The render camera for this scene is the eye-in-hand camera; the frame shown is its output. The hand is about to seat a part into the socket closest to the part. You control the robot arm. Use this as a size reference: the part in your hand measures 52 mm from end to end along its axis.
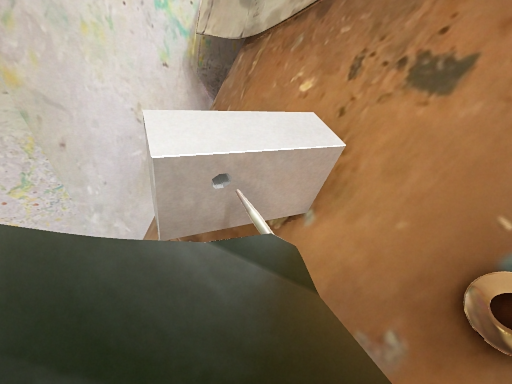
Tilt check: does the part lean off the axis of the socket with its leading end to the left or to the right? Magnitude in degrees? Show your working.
Leading end at [236, 189]
20 mm back along its center line: [261, 225]
If it were straight, that would be at [252, 225]
The difference has a component of 8.6 px to the right
At about 2.44 px/mm, that's 8.6 / 2.44 = 3.5 mm
Its tail end leans asin(3.5 / 20) = 10° that way, so its leading end points to the left
=> 10 degrees left

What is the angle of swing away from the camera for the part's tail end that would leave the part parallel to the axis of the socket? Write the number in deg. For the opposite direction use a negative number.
-17

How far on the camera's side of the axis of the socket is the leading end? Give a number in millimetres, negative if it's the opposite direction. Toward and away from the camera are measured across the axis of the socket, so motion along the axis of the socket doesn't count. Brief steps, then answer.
Leading end at [236, 189], socket at [221, 181]
Gap along the axis ≈ 4.3 mm
Pushed straight in, it lands at [233, 182]
Its miss has a component of 6.3 px further from the camera
Scale that way ≈ 1.48 px/mm
Offset = 6.3 / 1.48 = 4.3 mm
=> -4.3
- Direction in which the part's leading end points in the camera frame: [-0.56, -0.77, 0.31]
